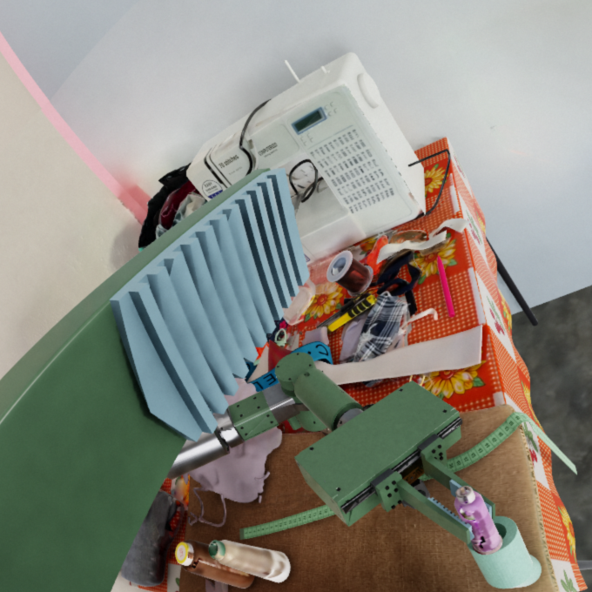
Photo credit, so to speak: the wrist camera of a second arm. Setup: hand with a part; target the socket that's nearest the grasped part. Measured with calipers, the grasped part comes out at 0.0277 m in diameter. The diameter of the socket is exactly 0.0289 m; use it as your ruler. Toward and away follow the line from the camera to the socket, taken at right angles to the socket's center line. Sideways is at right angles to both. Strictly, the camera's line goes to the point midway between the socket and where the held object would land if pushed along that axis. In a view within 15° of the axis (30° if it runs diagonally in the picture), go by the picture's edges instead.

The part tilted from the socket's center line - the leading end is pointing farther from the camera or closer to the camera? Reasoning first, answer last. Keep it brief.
If it were straight, the part would be seen about 46° from end-on
It's seen about 43° from end-on
Its tail end leans 46 - 43 = 3° closer to the camera, so its leading end points farther from the camera
Answer: Farther
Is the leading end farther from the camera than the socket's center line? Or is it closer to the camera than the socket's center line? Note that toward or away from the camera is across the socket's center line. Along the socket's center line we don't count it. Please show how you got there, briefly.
Leading end at (487, 543), socket at (491, 533)
Gap along the axis ≈ 1.4 mm
Pushed straight in, it lands at (488, 544)
Its miss has a component of 9.2 px closer to the camera
Scale that way ≈ 0.74 px/mm
Offset = 9.2 / 0.74 = 12.4 mm
Answer: Closer
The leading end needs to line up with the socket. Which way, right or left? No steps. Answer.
Right
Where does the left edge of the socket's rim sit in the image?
(476, 539)
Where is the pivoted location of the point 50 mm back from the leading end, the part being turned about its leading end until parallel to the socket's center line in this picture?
(469, 506)
